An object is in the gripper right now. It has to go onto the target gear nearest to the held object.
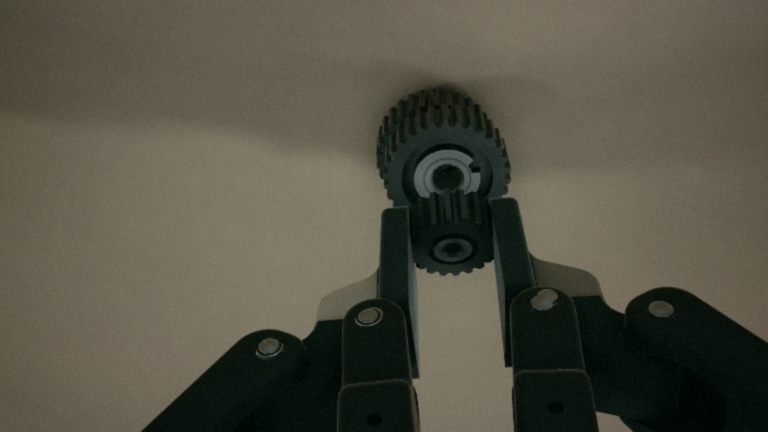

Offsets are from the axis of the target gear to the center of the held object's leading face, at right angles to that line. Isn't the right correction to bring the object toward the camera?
Yes
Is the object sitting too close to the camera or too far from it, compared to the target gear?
Too far
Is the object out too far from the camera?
Yes
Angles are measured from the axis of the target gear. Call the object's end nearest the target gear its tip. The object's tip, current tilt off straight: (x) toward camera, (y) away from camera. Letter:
x
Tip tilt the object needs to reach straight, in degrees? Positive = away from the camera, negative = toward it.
+19°
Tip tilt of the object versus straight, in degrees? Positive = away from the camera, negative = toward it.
-19°
